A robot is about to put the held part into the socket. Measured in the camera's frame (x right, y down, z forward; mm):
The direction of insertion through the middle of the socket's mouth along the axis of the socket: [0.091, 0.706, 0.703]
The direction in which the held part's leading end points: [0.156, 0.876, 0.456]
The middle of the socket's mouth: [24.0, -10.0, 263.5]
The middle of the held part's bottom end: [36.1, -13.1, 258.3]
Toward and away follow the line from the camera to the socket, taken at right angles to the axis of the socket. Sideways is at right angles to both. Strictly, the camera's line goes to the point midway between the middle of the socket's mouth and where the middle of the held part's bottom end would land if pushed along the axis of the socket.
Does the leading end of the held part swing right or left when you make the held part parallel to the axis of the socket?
left
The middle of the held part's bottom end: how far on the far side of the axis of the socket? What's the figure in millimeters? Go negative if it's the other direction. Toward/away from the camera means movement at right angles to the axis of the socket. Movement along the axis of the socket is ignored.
-0.6
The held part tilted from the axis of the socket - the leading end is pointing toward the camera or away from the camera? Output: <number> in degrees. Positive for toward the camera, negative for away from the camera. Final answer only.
+17
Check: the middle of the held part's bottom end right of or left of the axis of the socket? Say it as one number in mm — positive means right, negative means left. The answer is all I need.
+12.6
